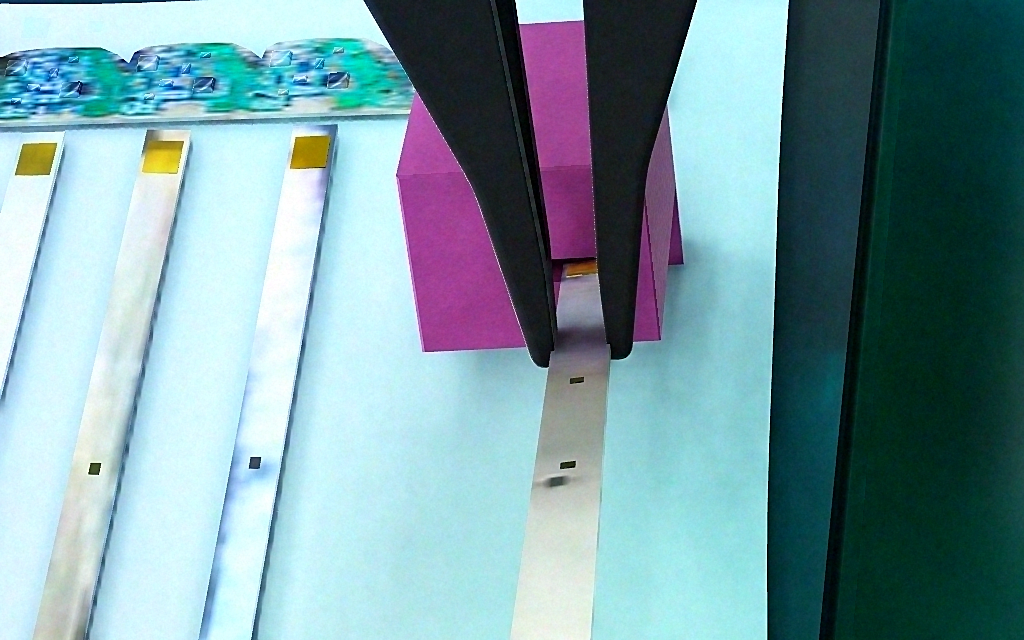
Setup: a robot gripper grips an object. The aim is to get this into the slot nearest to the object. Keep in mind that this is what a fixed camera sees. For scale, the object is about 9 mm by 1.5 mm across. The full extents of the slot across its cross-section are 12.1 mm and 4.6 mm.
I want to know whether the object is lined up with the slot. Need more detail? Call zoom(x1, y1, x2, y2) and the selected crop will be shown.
zoom(500, 190, 710, 400)
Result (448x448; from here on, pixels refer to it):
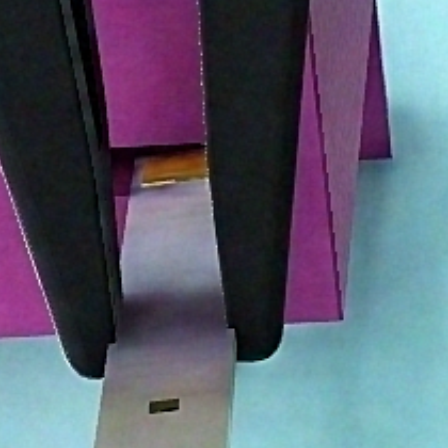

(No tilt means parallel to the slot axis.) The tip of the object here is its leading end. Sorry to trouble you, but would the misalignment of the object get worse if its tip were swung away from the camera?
Yes

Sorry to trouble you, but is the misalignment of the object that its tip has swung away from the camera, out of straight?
Yes

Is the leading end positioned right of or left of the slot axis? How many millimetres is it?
right, 3.9 mm

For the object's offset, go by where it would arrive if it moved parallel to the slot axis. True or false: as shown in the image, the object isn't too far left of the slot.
True

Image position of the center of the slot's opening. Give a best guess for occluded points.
(141, 170)

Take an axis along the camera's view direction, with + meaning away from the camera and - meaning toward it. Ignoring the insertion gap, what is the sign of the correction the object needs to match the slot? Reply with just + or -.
+

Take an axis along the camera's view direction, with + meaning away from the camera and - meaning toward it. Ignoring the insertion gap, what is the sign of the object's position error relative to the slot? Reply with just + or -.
-

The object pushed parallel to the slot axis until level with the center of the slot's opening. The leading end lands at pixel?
(194, 137)

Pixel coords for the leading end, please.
(192, 157)

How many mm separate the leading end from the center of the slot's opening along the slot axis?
3.0 mm

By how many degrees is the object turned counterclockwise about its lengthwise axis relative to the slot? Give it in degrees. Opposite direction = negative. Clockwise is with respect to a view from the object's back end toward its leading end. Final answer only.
2.8

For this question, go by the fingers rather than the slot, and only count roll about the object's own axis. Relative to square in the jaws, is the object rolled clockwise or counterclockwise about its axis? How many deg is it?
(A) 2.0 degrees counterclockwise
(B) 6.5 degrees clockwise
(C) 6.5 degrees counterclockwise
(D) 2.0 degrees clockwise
A

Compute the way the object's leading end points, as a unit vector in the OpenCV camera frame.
[0.04, -0.20, 0.98]

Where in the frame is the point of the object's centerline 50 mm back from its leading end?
(178, 286)
